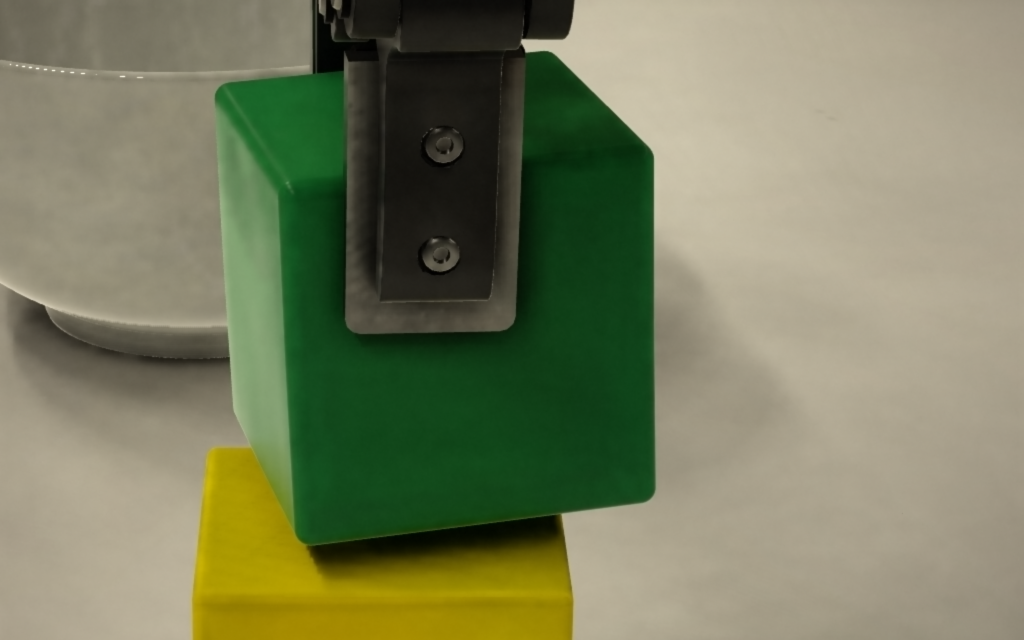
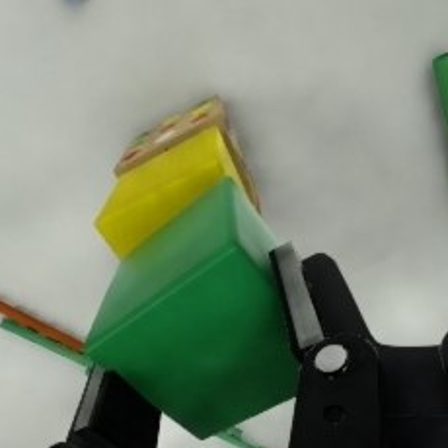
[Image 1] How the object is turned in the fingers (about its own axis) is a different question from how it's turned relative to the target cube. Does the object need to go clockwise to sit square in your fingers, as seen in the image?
Yes
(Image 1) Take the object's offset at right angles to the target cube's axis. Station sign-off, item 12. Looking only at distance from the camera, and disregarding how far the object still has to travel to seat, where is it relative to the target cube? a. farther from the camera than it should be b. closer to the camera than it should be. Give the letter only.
a
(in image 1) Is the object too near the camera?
No
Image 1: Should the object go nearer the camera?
Yes
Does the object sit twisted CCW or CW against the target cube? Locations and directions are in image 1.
It sits twisted 12° CCW.
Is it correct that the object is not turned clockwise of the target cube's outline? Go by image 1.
Yes
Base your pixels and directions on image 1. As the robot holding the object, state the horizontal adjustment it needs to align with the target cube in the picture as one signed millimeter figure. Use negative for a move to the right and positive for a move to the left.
+8 mm
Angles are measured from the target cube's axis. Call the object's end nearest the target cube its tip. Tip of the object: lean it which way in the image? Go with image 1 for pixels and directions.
Left
